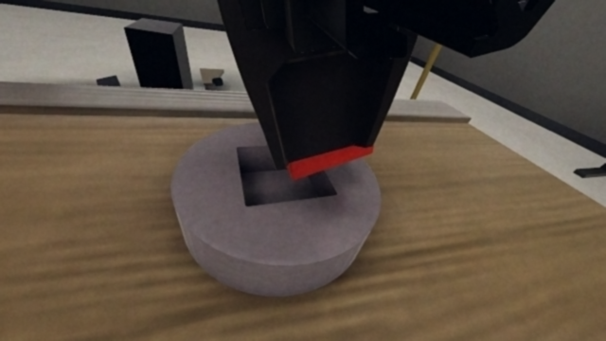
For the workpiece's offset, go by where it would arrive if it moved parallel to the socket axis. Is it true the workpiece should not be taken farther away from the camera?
Yes

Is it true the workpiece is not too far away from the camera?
No

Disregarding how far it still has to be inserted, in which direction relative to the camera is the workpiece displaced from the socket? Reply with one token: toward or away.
away

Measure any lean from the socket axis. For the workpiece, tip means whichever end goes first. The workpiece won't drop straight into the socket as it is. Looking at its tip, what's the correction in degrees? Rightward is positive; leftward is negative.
-12°

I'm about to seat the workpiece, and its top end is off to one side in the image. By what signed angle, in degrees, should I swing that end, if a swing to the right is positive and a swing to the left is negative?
12°

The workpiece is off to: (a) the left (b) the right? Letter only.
b

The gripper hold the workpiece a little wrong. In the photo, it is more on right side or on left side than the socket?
Right side

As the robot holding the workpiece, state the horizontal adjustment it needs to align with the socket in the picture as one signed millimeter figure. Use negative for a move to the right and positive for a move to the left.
+10.2 mm

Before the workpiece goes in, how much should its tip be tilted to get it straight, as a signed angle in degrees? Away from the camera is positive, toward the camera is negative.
-9°

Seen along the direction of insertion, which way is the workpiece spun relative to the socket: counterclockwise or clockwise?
It's spun counterclockwise.

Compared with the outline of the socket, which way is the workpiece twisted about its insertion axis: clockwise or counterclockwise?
It's twisted counterclockwise.

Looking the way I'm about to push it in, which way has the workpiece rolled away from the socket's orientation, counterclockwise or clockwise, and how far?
Counterclockwise, 4°.
